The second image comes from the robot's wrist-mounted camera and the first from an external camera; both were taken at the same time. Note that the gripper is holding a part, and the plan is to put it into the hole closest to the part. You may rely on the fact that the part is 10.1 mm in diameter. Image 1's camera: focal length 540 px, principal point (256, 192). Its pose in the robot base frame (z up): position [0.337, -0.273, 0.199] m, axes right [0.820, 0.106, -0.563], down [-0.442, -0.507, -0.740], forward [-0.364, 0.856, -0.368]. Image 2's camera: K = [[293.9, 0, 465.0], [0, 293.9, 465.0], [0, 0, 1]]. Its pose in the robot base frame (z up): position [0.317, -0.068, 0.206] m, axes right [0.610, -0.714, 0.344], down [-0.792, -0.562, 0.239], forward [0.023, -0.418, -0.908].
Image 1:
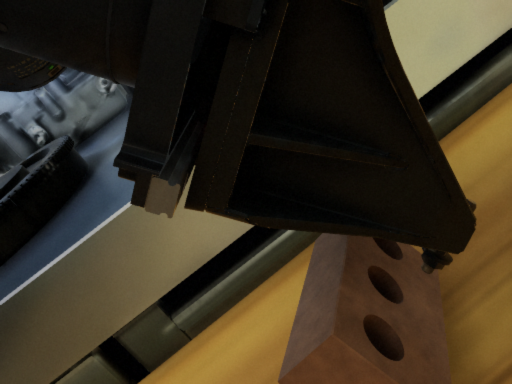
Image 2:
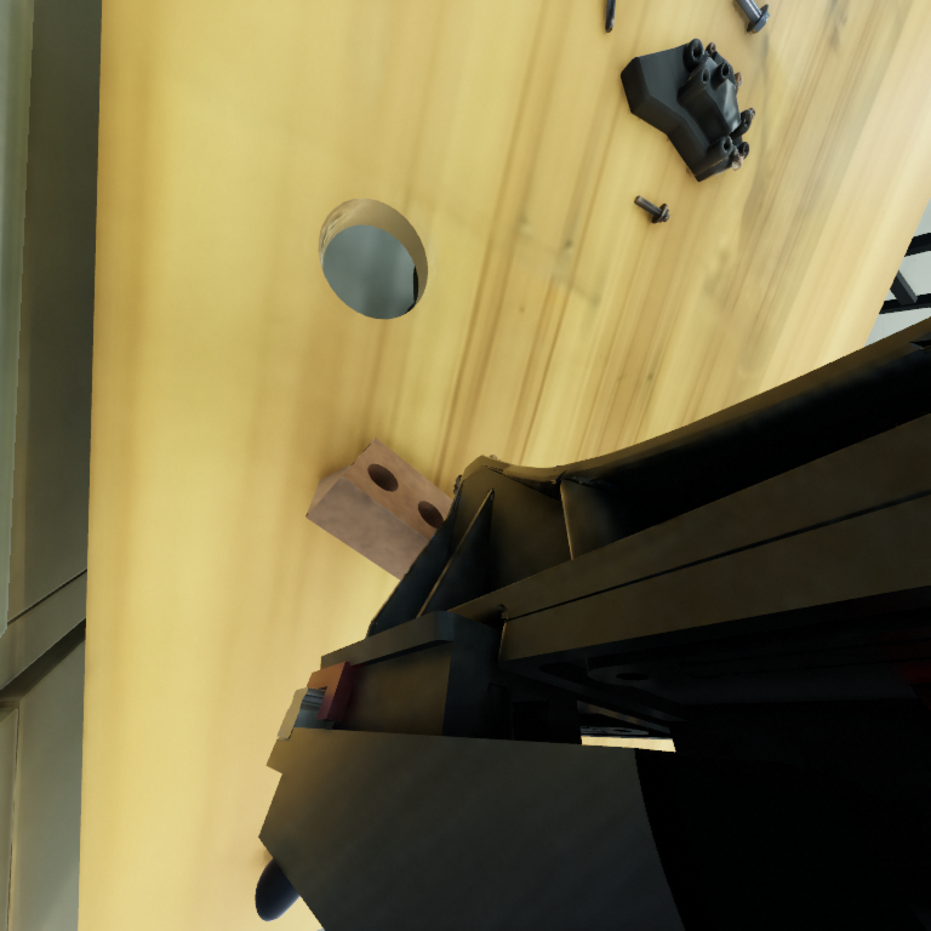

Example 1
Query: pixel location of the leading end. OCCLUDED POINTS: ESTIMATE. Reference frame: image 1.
(426, 270)
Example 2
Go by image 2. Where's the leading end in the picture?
(456, 493)
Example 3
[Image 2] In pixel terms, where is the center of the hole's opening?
(431, 514)
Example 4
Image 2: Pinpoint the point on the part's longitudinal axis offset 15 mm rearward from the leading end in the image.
(476, 474)
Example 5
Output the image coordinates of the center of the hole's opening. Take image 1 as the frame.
(385, 284)
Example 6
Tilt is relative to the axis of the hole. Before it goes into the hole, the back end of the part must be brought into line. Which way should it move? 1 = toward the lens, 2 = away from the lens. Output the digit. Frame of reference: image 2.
2
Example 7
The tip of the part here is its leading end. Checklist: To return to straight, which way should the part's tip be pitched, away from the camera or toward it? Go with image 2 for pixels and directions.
The tip should be pitched 14° toward the camera.
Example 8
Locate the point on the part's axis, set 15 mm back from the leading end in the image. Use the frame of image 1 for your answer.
(450, 233)
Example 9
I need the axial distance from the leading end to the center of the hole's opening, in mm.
14.2
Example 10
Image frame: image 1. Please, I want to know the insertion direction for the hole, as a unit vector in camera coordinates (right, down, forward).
[-0.57, 0.68, 0.47]
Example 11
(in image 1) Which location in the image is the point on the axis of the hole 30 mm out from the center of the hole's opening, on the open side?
(450, 227)
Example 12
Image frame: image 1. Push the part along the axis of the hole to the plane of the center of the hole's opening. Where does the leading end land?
(396, 296)
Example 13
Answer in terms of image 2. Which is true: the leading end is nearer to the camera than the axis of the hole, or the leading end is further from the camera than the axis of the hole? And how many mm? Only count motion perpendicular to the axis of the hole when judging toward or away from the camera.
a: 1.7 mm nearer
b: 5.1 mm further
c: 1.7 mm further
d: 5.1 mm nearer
b
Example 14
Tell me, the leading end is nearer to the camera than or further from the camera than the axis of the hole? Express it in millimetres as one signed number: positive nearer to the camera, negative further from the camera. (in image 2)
-5.1
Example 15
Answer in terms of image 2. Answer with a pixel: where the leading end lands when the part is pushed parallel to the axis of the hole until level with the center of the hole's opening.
(435, 511)
